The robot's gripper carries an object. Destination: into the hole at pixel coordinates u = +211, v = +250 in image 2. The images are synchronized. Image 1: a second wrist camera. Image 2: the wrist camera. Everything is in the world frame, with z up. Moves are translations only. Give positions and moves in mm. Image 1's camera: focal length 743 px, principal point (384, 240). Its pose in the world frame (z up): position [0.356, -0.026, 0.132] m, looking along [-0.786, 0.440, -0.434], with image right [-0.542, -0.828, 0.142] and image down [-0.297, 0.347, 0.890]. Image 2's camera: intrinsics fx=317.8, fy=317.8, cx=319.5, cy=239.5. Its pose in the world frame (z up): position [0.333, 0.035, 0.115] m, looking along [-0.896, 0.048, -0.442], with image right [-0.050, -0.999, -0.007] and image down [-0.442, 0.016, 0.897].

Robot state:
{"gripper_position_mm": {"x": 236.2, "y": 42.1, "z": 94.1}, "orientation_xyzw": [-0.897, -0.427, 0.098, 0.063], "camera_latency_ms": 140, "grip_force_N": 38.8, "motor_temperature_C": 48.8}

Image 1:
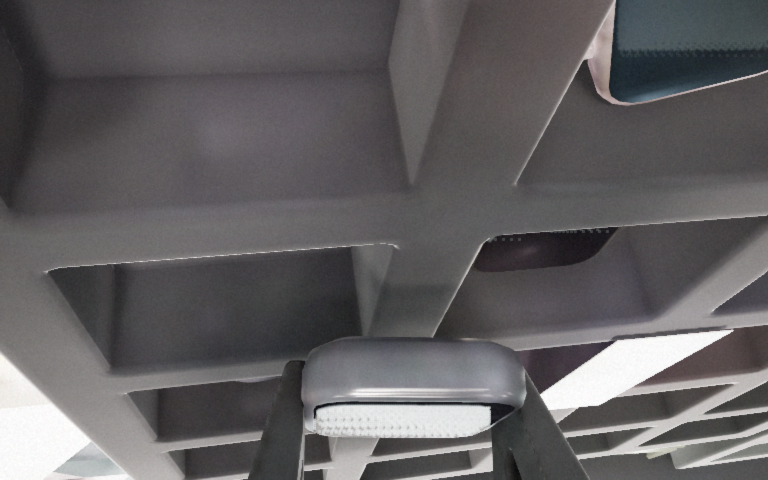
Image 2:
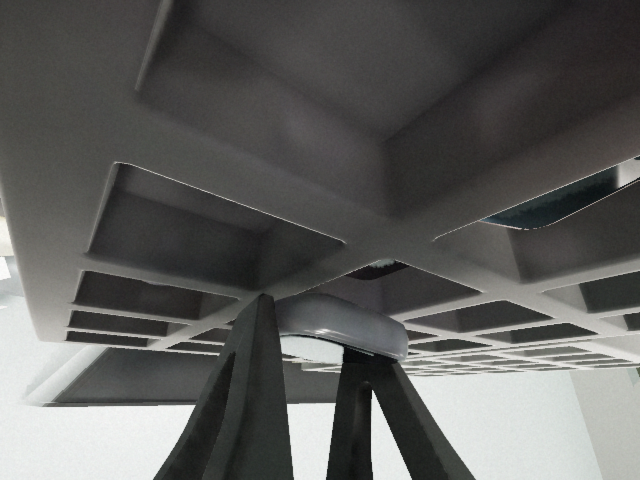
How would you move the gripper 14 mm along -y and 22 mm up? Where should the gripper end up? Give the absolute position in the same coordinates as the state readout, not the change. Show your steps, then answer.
Now at {"x": 236.2, "y": 42.1, "z": 94.1}
Move by {"x": 0.0, "y": -14.0, "z": 22.0}
x: 236.2 + 0.0 = 236.2
y: 42.1 - 14.0 = 28.1
z: 94.1 + 22.0 = 116.1
So: {"x": 236.2, "y": 28.1, "z": 116.1}
